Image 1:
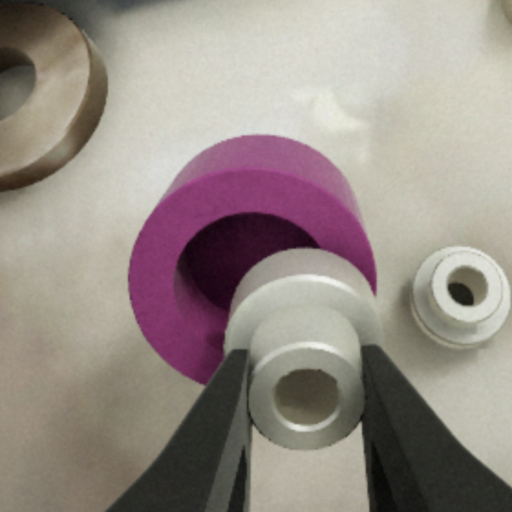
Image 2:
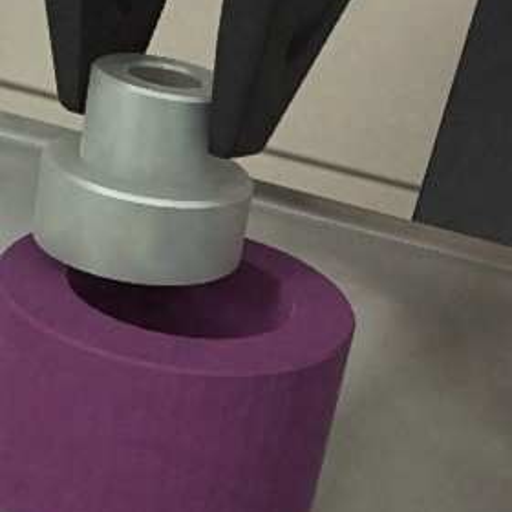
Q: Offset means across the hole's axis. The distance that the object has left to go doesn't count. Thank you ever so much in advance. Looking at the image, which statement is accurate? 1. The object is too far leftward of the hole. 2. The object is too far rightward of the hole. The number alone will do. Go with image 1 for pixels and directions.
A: 2

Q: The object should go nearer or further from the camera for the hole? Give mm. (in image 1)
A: Nearer, 4.7 mm.

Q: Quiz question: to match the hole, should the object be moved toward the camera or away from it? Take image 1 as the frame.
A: Toward it
